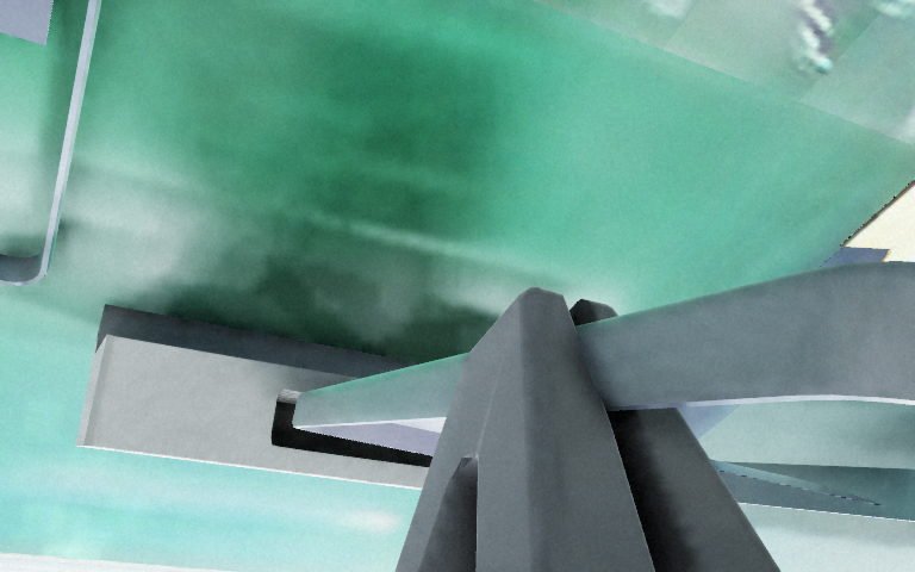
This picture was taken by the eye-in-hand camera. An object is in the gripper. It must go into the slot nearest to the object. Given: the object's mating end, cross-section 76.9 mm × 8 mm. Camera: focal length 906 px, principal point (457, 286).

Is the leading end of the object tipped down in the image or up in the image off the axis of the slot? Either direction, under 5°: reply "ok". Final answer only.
ok
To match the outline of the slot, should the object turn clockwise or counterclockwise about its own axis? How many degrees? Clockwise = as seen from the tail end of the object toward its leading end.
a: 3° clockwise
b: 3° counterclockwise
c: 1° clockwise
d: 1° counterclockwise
b
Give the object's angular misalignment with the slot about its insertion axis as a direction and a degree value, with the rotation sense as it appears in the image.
clockwise 3 deg
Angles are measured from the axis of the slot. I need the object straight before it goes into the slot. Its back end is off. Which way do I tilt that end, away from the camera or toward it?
Away from the camera.
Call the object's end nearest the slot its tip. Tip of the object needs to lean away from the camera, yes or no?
No
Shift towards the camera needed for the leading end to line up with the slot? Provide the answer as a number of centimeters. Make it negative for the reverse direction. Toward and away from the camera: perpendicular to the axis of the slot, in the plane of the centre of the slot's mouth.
0.0
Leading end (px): (450, 443)
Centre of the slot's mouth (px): (443, 442)
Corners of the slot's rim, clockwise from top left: (278, 388), (592, 439), (588, 489), (269, 445)
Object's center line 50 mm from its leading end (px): (544, 449)
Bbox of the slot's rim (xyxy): [269, 388, 592, 489]
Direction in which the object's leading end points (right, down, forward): [-0.35, 0.14, 0.93]
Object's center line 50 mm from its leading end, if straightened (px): (562, 442)
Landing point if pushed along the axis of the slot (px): (443, 443)
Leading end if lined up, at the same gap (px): (450, 442)
